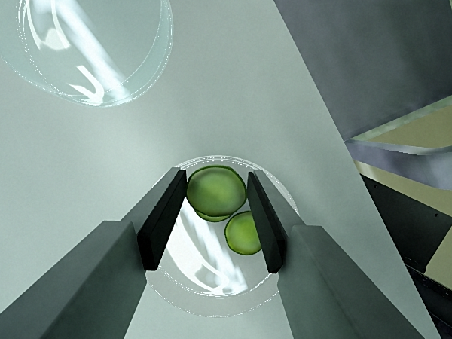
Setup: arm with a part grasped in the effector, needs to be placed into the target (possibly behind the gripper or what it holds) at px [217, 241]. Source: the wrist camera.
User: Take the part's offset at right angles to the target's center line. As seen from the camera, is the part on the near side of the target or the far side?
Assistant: near

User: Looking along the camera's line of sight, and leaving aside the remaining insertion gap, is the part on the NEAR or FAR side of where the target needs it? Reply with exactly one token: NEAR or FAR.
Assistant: NEAR

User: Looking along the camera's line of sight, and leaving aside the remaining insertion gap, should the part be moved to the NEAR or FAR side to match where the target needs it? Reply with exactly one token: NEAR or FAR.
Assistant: FAR

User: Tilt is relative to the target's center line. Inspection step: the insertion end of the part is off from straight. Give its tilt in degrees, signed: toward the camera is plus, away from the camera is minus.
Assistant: 23°
